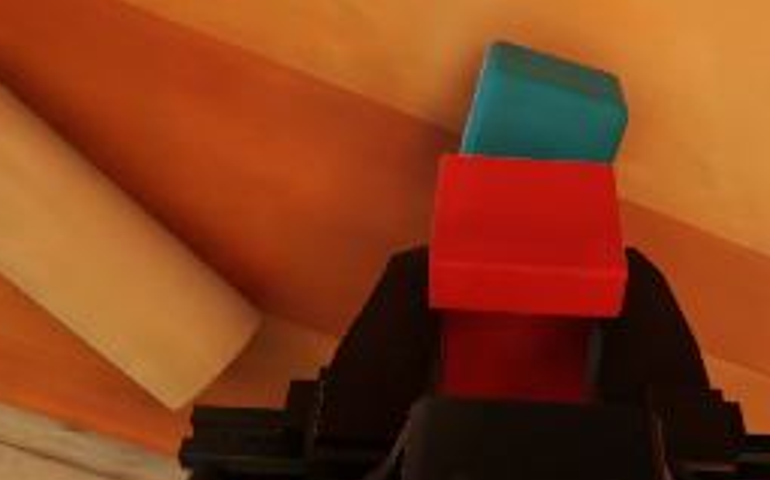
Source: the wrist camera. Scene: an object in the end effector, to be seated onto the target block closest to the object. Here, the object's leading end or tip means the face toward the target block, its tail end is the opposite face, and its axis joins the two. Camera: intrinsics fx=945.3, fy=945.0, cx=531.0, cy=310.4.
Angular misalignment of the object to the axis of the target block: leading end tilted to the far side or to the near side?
near side
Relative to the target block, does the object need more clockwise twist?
Yes.
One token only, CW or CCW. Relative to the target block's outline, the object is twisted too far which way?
CCW
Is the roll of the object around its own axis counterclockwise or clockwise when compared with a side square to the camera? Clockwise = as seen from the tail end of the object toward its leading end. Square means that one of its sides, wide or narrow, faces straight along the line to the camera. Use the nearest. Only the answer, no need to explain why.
clockwise
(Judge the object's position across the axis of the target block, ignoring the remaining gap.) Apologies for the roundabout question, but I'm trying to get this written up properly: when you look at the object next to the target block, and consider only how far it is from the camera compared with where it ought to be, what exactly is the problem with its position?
It's too far from the camera
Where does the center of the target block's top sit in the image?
(515, 233)
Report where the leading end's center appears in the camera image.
(516, 290)
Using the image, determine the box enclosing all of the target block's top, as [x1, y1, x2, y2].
[411, 69, 632, 373]
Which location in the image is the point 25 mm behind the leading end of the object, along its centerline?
(515, 386)
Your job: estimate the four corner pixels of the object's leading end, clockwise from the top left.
(441, 151), (614, 161), (576, 399), (437, 393)
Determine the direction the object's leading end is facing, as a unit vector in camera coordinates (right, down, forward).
[-0.01, -0.68, 0.73]
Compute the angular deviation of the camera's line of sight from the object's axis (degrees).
41°
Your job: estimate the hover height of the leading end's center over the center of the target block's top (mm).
14 mm
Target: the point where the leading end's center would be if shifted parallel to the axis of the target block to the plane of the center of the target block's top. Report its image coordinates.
(517, 260)
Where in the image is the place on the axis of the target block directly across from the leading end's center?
(515, 260)
